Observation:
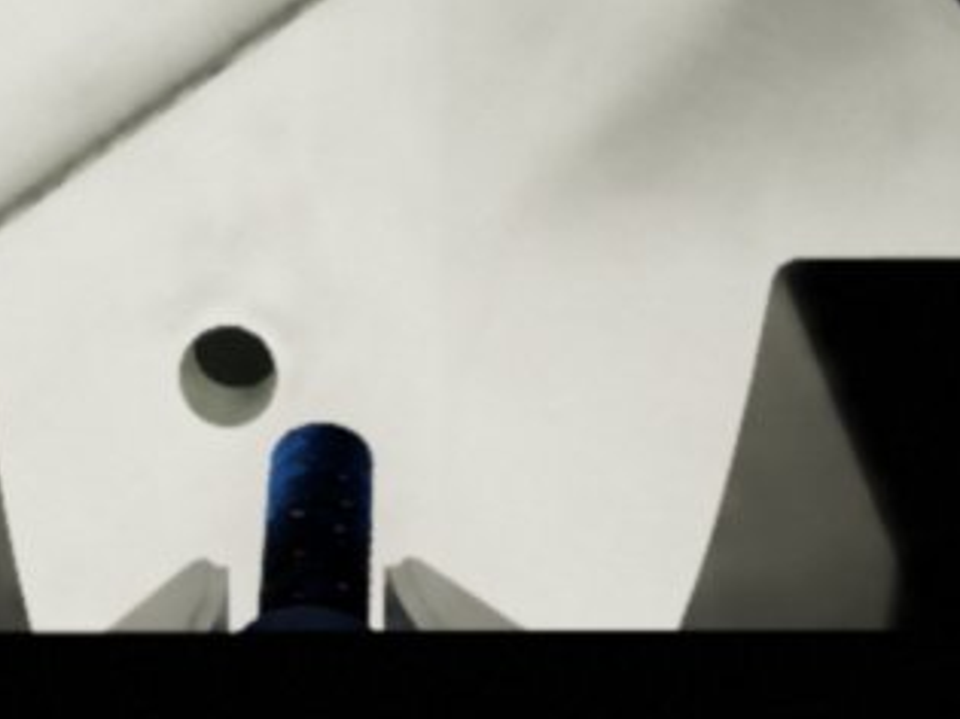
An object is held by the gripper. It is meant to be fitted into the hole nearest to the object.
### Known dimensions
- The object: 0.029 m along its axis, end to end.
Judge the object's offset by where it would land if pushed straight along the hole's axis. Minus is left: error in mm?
9.1 mm
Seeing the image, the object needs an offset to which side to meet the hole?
The left
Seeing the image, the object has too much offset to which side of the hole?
The right
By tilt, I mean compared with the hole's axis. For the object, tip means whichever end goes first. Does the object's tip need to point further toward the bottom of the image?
Yes
